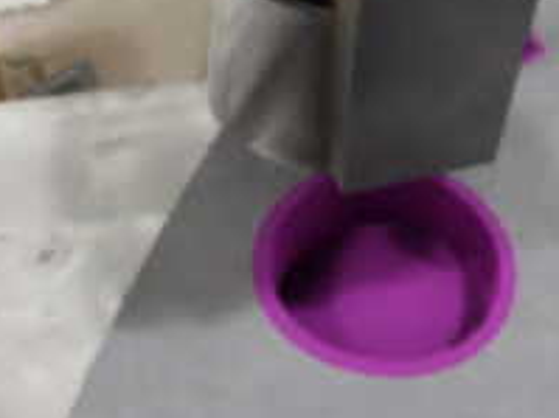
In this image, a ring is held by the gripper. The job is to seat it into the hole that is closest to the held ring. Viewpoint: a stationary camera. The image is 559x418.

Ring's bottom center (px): [311, 109]
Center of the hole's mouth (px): [389, 255]
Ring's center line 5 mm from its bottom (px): [320, 72]
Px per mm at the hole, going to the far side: 6.5
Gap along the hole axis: 12.6 mm
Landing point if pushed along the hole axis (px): [310, 186]

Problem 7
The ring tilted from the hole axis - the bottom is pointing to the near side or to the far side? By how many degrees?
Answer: Near side, 8 deg

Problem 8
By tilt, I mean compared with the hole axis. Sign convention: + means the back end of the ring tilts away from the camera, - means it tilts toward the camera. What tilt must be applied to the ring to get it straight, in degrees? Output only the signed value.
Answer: -8

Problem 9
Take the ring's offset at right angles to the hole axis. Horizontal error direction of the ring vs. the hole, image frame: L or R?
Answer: L

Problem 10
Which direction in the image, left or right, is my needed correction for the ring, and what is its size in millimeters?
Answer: Right, 10.2 mm

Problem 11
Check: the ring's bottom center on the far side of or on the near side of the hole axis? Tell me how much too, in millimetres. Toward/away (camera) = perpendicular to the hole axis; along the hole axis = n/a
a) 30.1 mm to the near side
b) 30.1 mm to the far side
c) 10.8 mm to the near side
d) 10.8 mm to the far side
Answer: d

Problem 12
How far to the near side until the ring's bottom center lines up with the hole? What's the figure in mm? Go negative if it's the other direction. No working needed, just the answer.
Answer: 10.8
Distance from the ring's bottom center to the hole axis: 14.9 mm
